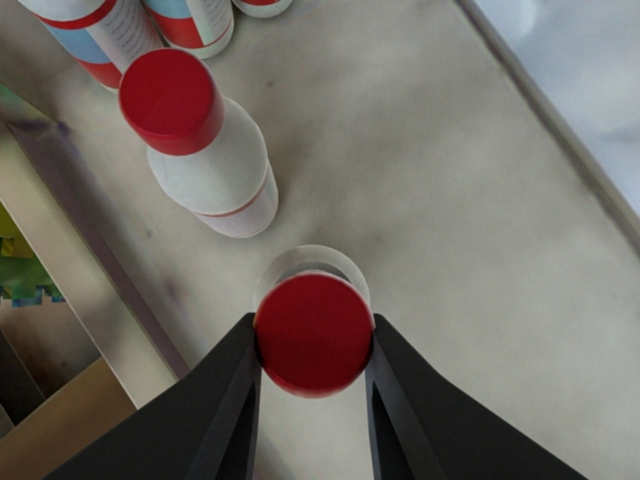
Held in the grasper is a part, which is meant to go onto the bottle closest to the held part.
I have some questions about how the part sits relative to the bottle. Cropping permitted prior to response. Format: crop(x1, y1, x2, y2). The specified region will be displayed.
crop(180, 200, 460, 480)
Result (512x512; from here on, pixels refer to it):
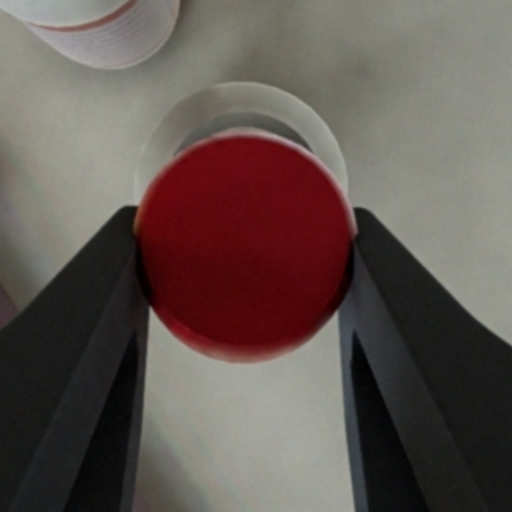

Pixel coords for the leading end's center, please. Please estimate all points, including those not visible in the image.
(244, 255)

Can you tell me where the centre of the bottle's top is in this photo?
(244, 191)

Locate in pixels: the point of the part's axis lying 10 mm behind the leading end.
(245, 244)

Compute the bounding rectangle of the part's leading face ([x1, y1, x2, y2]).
[141, 155, 347, 363]

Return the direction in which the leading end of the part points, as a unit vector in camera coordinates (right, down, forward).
[-0.02, 0.31, 0.95]

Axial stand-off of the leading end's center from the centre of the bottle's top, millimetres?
Unclear when looking along the axis: about 4 to 18 mm. A side view would settle it.

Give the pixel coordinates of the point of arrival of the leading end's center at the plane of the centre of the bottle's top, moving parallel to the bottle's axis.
(243, 250)

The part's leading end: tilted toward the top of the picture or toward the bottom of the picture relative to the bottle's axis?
Down

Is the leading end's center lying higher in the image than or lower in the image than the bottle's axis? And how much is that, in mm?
Lower, 7.6 mm

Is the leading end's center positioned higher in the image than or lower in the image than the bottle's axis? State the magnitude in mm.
Lower, 7.6 mm
